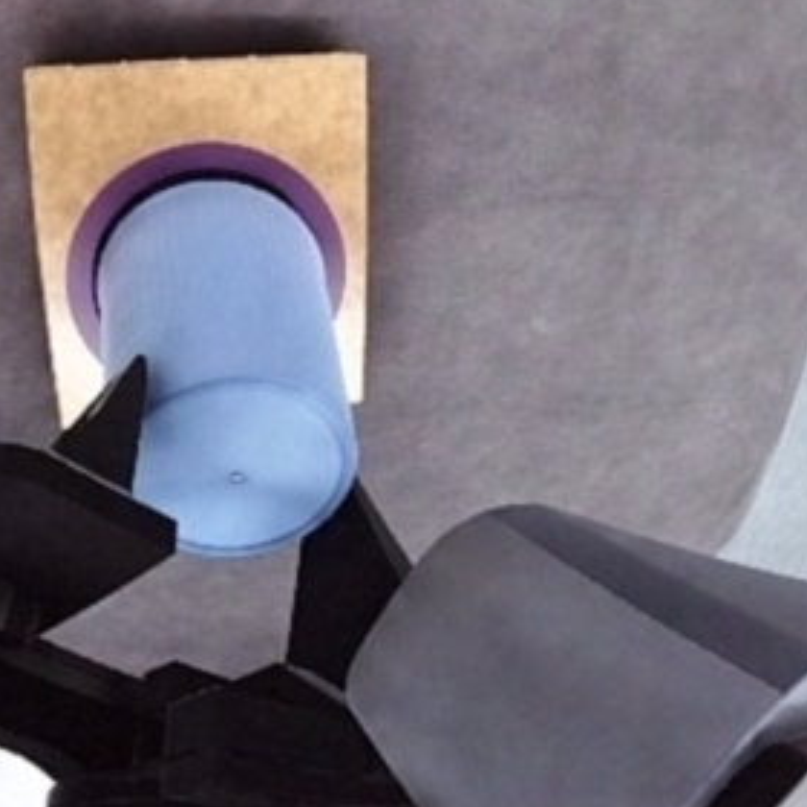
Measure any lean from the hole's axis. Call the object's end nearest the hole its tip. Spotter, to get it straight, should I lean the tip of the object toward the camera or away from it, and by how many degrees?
Away from the camera, 3°
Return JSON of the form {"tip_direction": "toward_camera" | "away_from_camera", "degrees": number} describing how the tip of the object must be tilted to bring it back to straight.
{"tip_direction": "away_from_camera", "degrees": 3}
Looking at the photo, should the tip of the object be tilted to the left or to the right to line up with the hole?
To the left.
